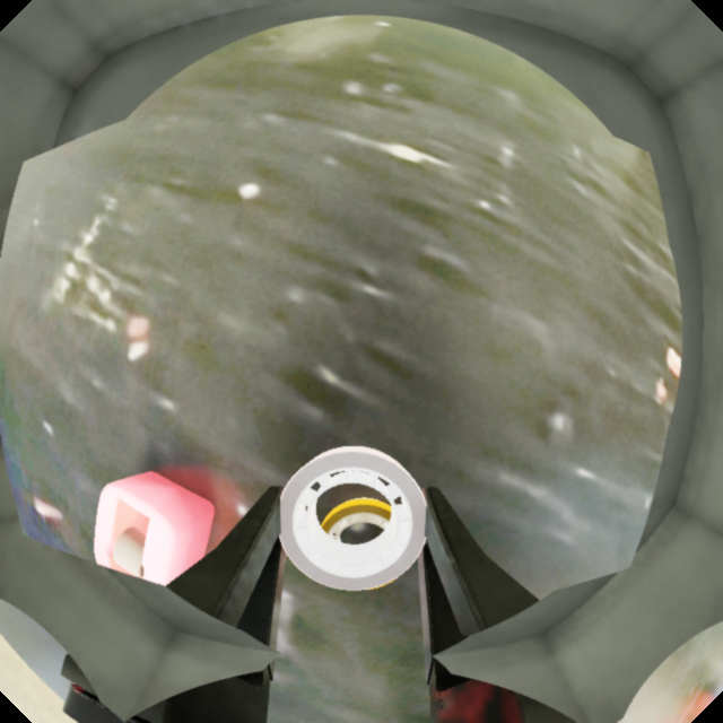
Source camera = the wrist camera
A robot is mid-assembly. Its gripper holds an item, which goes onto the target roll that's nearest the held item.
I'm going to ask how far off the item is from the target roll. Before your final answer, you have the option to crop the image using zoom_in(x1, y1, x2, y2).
zoom_in(200, 330, 510, 640)
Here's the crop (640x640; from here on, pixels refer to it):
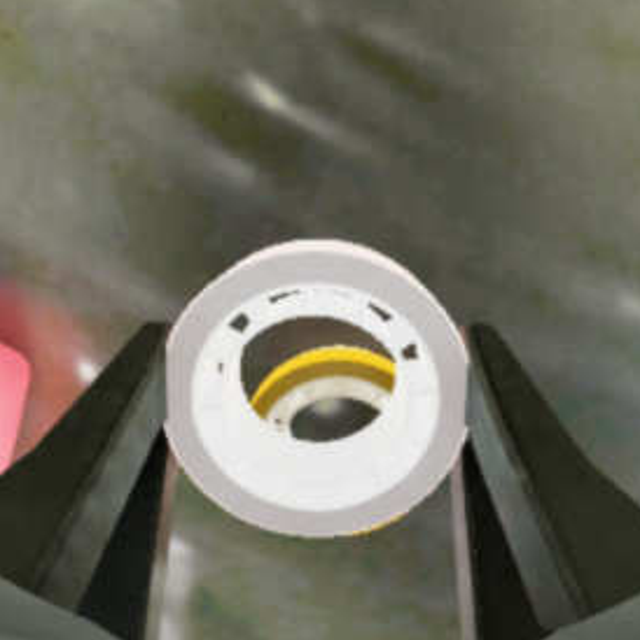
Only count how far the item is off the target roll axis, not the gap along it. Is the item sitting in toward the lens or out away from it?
in
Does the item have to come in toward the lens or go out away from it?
out
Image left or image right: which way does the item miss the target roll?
Image left
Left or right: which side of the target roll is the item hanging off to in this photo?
left
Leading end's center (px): [317, 371]
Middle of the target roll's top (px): [338, 451]
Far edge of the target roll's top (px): [332, 536]
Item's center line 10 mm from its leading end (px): [316, 388]
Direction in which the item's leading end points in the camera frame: [0.00, 0.18, 0.98]
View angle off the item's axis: 15°
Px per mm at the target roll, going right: 4.7
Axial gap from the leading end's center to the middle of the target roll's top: 33.3 mm
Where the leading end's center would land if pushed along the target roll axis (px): [323, 335]
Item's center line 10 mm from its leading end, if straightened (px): [315, 386]
